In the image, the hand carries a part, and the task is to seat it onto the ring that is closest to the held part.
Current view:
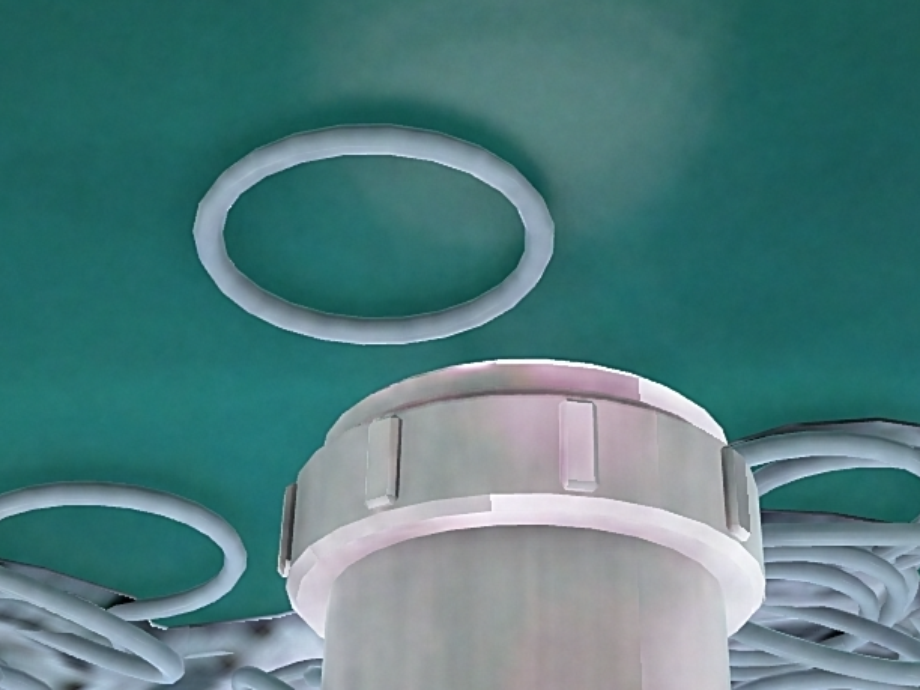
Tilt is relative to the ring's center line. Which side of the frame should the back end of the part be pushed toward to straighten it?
Right

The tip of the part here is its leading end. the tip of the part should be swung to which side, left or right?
left

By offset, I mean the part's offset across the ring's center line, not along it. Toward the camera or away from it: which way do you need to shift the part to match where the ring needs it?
Toward

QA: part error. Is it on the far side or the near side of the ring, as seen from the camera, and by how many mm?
Far side, 5.9 mm

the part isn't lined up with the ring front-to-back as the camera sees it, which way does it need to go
forward, toward the camera

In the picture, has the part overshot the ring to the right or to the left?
It has overshot to the right.

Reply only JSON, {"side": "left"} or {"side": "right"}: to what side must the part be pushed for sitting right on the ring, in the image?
{"side": "left"}

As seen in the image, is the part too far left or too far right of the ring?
Too far right

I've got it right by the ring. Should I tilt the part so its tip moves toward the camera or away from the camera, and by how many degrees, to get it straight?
Tip away from the camera, 3°
